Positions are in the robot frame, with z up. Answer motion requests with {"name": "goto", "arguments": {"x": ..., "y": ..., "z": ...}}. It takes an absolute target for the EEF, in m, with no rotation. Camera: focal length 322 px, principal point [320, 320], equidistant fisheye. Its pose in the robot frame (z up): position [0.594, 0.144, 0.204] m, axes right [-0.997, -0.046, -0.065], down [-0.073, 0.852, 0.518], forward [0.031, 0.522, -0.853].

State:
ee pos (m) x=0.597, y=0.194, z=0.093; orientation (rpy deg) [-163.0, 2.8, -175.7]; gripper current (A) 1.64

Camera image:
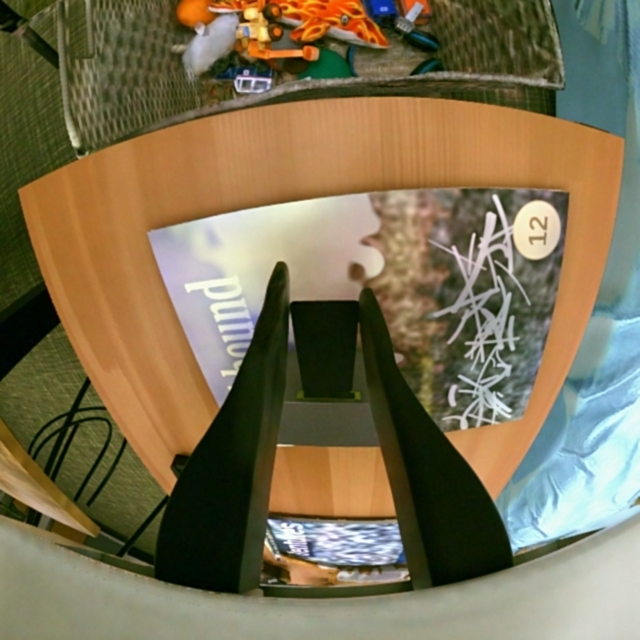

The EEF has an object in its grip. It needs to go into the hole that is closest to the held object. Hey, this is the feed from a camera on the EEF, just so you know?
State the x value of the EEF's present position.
0.597 m
